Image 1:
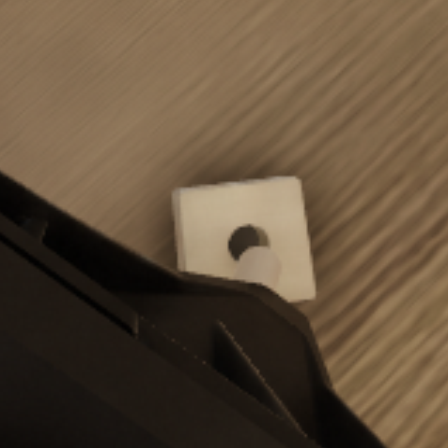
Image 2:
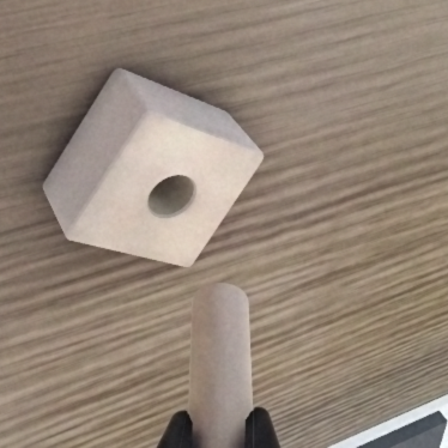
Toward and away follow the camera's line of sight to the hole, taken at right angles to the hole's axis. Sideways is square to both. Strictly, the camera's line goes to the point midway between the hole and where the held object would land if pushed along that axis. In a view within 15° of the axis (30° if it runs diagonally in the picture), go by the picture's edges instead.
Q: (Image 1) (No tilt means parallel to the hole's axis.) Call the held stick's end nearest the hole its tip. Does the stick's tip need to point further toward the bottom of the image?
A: Yes

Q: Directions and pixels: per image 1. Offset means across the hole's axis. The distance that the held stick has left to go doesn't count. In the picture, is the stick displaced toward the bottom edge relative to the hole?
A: Yes

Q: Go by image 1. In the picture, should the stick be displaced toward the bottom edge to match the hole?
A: No

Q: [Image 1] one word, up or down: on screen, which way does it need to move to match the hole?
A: up

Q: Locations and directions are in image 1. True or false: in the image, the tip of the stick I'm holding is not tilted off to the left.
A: True

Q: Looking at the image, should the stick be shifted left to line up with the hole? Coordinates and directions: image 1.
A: No
